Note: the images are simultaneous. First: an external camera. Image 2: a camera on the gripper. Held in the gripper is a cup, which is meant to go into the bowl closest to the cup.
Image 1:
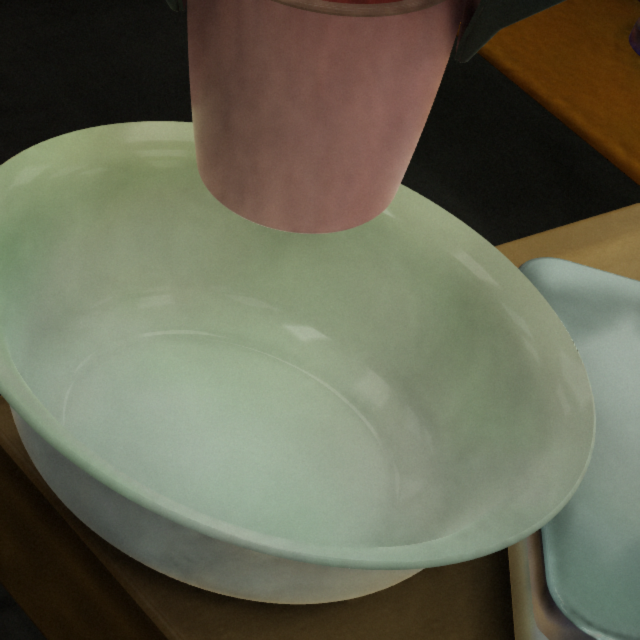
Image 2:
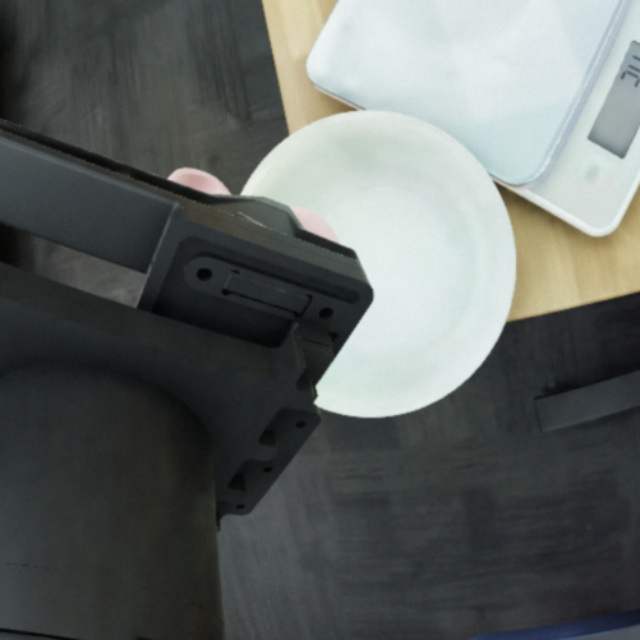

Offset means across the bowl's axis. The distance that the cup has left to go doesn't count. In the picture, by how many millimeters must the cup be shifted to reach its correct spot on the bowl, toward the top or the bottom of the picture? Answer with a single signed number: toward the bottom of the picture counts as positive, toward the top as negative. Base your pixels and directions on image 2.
+5 mm
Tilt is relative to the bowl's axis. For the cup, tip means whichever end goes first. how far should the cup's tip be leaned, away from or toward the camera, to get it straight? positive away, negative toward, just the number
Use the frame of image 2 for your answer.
+1.8°
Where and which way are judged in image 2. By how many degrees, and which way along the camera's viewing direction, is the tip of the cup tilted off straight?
1.8° toward the camera
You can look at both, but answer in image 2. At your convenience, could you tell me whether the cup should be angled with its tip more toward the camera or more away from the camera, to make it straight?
Away
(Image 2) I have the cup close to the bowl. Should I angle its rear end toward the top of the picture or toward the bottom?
Top
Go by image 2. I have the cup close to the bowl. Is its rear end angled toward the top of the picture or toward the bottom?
Bottom
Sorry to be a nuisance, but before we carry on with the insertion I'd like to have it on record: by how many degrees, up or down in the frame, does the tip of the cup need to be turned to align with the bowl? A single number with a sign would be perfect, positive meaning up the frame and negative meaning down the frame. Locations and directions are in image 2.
-11.2°
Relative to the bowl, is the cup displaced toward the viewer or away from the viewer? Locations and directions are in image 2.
Away from the viewer
